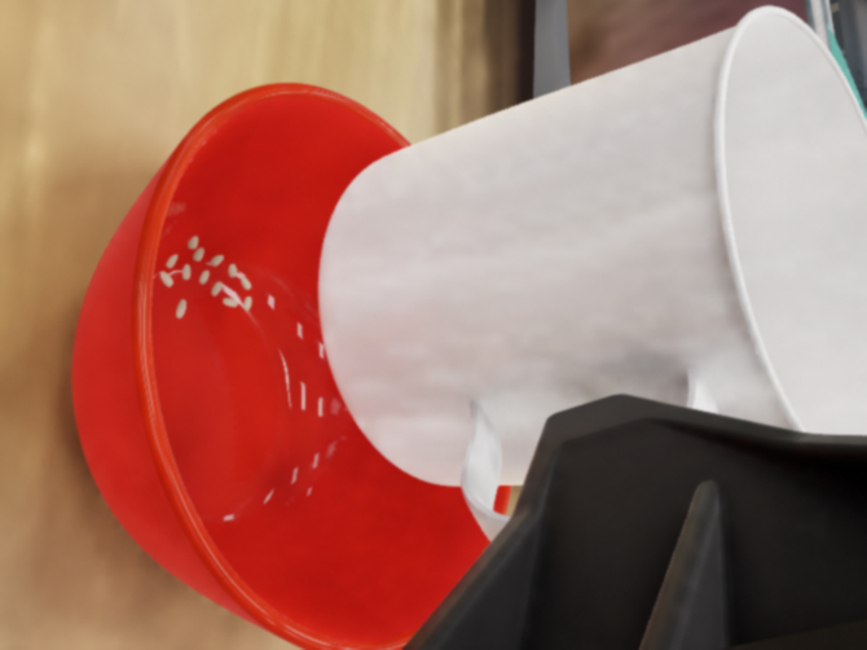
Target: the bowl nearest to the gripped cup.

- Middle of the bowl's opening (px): (359, 360)
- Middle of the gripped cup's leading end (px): (428, 317)
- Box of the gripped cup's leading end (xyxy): [313, 161, 522, 480]
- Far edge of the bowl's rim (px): (494, 326)
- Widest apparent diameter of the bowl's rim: 549 px
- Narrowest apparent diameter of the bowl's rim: 339 px
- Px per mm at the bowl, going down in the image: 5.1
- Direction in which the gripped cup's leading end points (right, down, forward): [-0.73, 0.18, 0.66]
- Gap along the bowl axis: 7.9 mm
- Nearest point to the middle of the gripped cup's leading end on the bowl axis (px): (391, 353)
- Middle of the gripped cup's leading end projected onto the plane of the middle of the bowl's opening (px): (397, 325)
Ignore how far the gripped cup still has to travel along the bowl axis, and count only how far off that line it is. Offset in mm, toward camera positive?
-15.1 mm
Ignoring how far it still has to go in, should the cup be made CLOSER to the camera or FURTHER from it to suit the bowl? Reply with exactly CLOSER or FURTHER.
CLOSER
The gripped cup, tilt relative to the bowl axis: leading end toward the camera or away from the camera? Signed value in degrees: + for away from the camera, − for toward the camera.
4
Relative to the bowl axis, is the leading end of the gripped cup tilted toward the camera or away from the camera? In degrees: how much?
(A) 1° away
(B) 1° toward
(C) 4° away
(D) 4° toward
C
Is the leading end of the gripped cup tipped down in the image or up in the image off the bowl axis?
Up
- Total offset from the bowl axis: 15.9 mm
